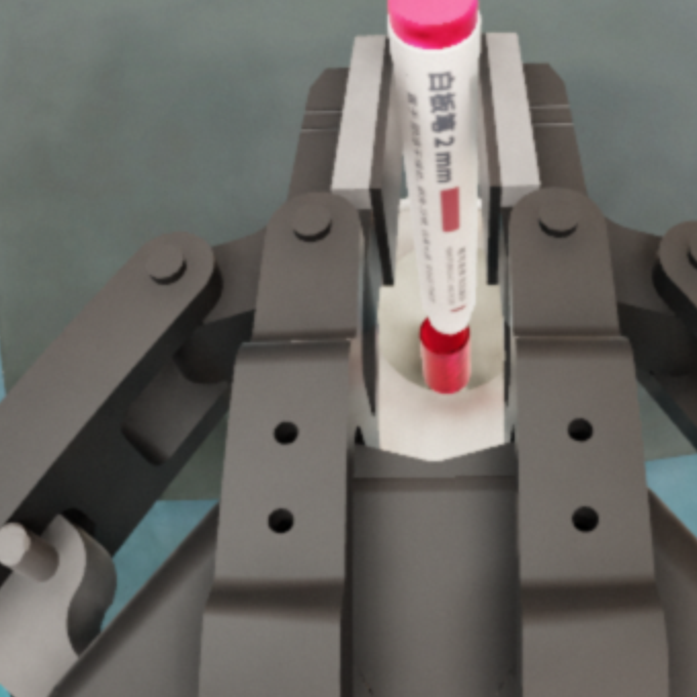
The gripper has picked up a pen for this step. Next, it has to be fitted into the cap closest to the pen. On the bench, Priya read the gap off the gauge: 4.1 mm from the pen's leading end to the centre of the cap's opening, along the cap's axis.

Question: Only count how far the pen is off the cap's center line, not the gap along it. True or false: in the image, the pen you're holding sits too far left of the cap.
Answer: False
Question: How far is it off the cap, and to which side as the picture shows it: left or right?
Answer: 2 mm to the right
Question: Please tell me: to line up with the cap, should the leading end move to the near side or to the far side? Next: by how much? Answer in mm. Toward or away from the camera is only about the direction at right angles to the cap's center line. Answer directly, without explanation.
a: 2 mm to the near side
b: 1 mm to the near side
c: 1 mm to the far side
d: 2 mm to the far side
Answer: d
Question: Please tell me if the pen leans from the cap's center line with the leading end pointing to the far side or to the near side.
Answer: Far side
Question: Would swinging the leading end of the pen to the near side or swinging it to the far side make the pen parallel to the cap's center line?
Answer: Near side
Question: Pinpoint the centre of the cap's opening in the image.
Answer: [444, 332]
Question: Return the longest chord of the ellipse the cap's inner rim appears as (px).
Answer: 44
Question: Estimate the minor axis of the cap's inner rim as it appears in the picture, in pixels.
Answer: 39
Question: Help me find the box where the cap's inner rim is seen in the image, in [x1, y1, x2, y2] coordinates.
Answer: [422, 312, 466, 352]
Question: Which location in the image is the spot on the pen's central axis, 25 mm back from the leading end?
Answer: [448, 298]
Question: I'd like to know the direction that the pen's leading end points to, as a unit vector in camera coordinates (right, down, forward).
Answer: [0.02, 0.43, 0.90]
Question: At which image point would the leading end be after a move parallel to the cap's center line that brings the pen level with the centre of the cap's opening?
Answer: [450, 336]
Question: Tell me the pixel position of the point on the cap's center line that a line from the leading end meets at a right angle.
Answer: [444, 325]
